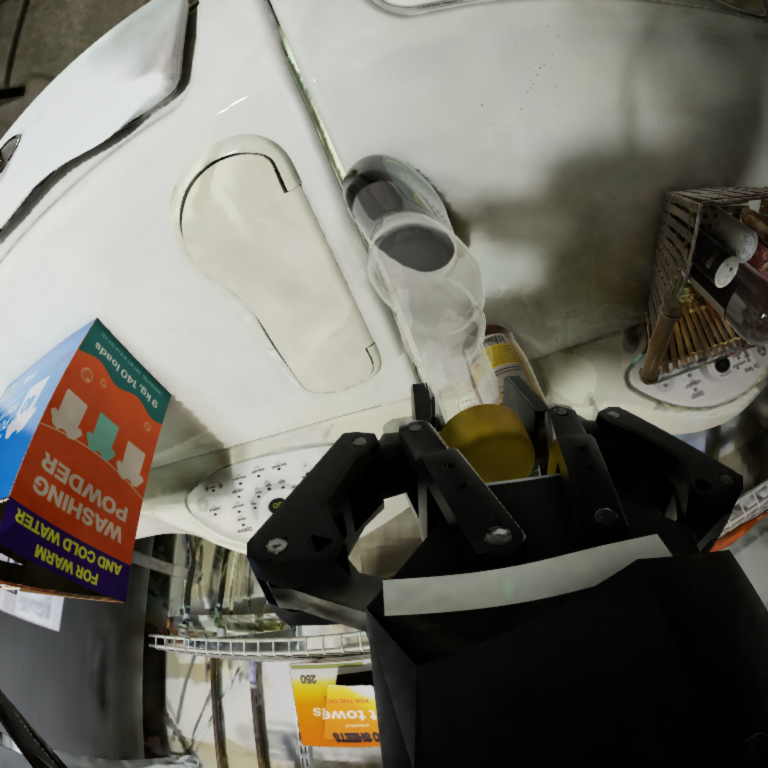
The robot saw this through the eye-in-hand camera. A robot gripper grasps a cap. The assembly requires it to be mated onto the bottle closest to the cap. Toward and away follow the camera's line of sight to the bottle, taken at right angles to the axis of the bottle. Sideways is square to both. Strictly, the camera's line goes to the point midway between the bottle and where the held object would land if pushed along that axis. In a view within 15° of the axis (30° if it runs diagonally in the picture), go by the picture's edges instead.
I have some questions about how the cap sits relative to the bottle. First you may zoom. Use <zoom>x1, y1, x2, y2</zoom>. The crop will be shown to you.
<zoom>390, 320, 570, 500</zoom>
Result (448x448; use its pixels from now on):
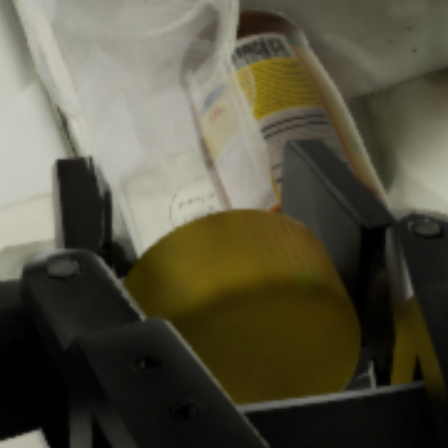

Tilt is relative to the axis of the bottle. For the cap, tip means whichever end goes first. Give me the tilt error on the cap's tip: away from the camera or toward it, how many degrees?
Away from the camera, 18°

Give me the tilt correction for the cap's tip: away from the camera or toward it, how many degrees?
Toward the camera, 18°

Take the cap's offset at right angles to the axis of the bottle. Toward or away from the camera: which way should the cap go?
Toward the camera

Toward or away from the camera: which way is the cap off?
Away from the camera

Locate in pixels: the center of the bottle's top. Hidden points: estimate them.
(189, 192)

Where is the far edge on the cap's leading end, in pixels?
(249, 373)

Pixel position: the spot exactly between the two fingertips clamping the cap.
(190, 194)

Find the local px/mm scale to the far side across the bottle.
3.8

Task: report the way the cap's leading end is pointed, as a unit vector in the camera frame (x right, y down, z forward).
[-0.02, -0.51, 0.86]

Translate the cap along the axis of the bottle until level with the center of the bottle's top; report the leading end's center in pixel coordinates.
(198, 214)

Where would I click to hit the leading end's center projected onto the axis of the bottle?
(217, 280)

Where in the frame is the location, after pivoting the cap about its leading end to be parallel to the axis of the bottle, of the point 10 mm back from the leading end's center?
(242, 354)
